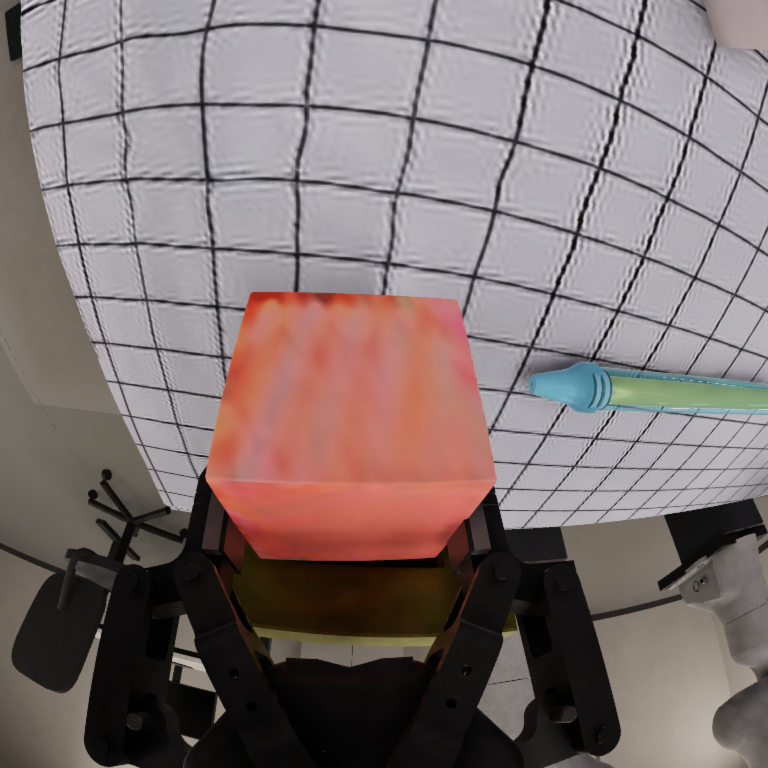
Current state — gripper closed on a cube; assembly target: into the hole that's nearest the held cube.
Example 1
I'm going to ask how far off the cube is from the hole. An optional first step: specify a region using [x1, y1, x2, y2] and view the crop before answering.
[140, 230, 530, 620]
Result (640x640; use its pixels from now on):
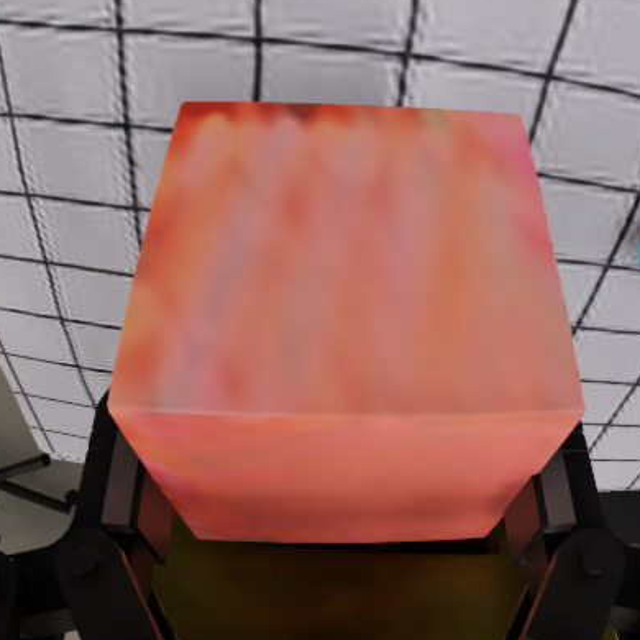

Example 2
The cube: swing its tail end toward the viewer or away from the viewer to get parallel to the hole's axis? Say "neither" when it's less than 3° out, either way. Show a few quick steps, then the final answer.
Leading end at (336, 413)
50 mm back along its center line: (340, 298)
If it were straight, that would be at (338, 274)
The difference has a component of 22.6 px toward the viewer
At about 3.63 px/mm, that's 22.6 / 3.63 = 6.2 mm
Its tail end leans asin(6.2 / 50) = 7° that way, so its leading end points away from the viewer
So: away

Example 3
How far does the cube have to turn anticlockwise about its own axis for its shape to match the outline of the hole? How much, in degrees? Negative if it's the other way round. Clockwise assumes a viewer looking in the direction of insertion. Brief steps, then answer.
Across its leading end, its midline runs from (198, 410) to (473, 412)
Matched to the hole, that would run from (199, 401) to (474, 420)
So it's rolled about 4° anticlockwise
So: -4

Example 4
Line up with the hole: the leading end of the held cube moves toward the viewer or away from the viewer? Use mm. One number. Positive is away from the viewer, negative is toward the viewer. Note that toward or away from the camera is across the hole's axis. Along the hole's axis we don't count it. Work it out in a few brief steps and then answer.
Leading end at (336, 413), hole at (356, 426)
Gap along the axis ≈ 6.0 mm
Pushed straight in, it lands at (336, 426)
Its miss has a component of 0.5 px toward the viewer
Scale that way ≈ 3.17 px/mm
Offset = 0.5 / 3.17 = 0.2 mm
So: +0.2

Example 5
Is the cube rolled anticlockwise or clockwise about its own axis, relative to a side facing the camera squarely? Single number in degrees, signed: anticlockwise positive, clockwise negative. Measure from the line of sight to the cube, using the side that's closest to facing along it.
+2

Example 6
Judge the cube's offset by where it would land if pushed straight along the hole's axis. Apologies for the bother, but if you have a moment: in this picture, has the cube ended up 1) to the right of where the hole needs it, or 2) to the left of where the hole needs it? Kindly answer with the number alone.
2
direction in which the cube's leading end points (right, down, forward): [-0.10, 0.65, 0.76]
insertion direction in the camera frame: [-0.08, 0.74, 0.67]
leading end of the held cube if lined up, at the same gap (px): (356, 413)
